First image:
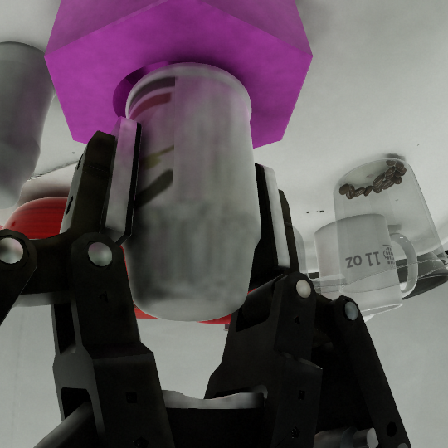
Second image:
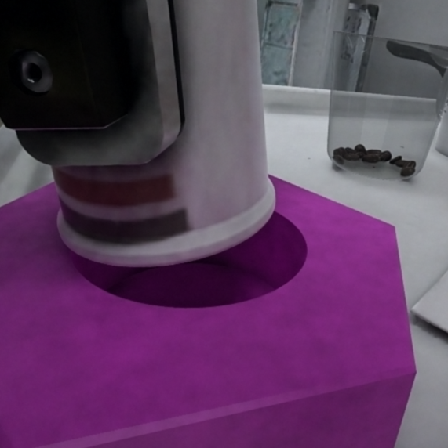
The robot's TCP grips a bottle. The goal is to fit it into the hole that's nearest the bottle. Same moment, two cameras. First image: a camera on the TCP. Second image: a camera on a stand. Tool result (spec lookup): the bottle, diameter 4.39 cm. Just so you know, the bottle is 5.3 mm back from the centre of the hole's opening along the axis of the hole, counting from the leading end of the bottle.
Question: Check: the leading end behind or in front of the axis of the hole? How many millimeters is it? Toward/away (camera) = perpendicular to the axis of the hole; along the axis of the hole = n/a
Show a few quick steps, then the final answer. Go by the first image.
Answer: The first image: leading end at (188, 109), hole at (178, 105)
The second image: leading end at (174, 209), hole at (196, 236)
Let g be the gap along the axis, d the offset away from the first image's camera, and s the offset to the right in the first image
s ≈ 3.6 mm
In the first image it looks 1.5 mm out along the axis: 0.8 g + 0.6 d - 0.01 s = 1.5
In the second image it looks -5.1 mm across the axis (right is positive): 0.98 d - 0.2 s = -5.1
Solving: g = 5.3 mm, d = -4.5 mm
Answer: in front, 4.5 mm
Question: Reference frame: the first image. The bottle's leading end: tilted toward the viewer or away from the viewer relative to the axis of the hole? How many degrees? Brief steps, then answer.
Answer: Leading end at (188, 109)
50 mm back along its center line: (189, 238)
If it were straight, that would be at (191, 248)
The difference has a component of 8.1 px toward the viewer
At about 1.04 px/mm, that's 8.1 / 1.04 = 7.8 mm
Its tail end leans asin(7.8 / 50) = 9° that way, so its leading end points away from the viewer
Answer: away, 9°
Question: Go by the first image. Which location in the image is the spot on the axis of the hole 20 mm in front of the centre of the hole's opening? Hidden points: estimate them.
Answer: (178, 152)
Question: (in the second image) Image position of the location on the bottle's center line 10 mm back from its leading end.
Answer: (167, 166)
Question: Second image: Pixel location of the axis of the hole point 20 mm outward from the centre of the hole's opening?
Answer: (201, 149)
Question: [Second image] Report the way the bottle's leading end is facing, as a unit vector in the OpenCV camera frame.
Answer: [0.01, 0.91, 0.42]
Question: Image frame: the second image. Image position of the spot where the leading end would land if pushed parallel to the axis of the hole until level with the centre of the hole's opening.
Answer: (173, 230)
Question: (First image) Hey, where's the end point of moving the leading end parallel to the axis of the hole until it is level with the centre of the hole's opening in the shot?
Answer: (188, 98)
